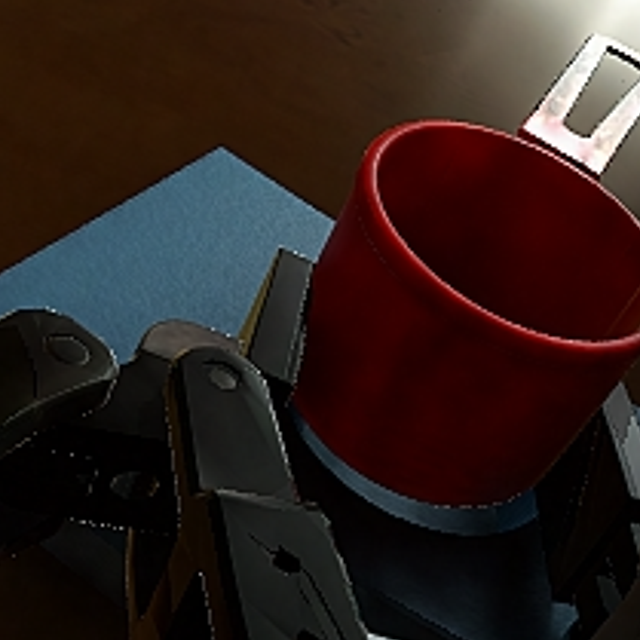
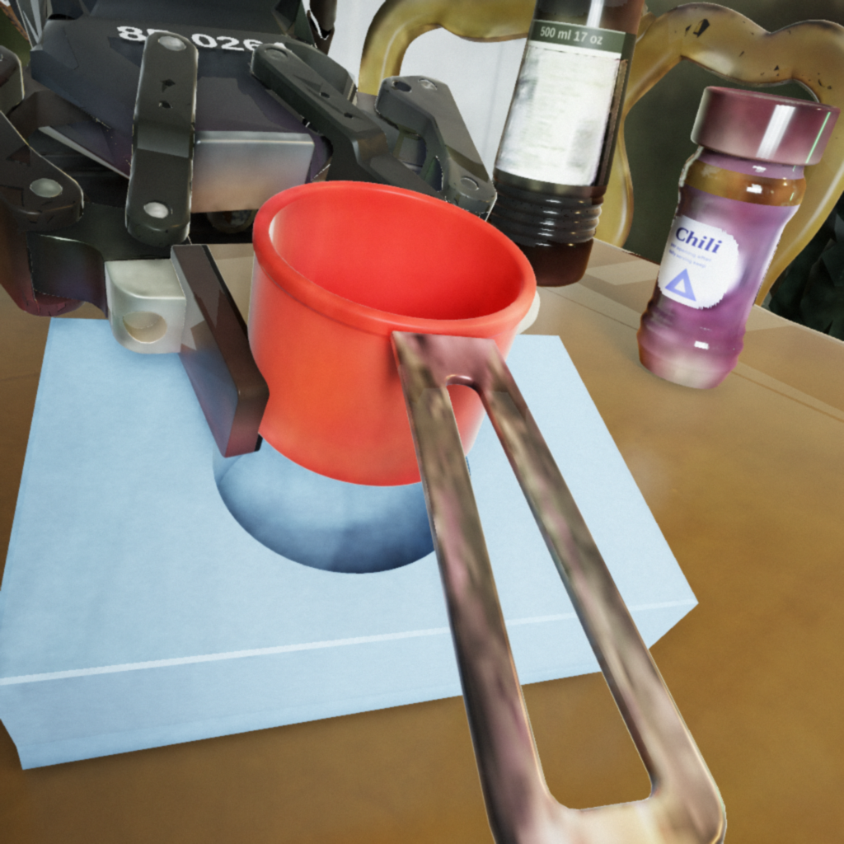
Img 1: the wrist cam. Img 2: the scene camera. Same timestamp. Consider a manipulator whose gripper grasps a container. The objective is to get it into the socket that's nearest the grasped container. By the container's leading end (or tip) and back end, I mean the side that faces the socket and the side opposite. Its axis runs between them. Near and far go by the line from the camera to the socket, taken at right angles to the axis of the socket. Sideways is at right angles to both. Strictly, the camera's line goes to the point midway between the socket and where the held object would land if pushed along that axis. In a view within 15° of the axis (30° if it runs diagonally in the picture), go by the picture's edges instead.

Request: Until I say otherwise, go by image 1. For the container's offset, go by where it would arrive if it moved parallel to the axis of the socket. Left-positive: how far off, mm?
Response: 3 mm
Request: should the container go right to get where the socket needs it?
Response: yes
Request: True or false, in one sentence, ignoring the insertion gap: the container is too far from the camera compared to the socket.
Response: False, it is not too far from the camera.
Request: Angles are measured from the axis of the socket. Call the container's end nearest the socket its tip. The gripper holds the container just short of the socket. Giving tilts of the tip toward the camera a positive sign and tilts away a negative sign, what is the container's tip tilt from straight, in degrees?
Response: -6°
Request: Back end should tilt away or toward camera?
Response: away
